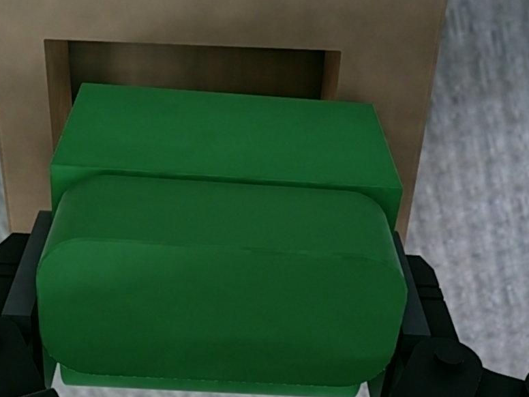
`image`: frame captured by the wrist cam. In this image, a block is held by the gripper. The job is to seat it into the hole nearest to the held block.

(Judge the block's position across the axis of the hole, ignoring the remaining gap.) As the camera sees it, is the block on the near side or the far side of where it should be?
the far side

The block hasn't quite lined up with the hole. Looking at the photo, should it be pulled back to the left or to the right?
It should be pulled back to the left.

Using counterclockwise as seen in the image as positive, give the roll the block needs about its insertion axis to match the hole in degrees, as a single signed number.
2

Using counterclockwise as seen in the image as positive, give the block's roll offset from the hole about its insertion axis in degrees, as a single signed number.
-2

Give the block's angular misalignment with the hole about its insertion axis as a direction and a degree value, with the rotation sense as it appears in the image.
clockwise 2 deg
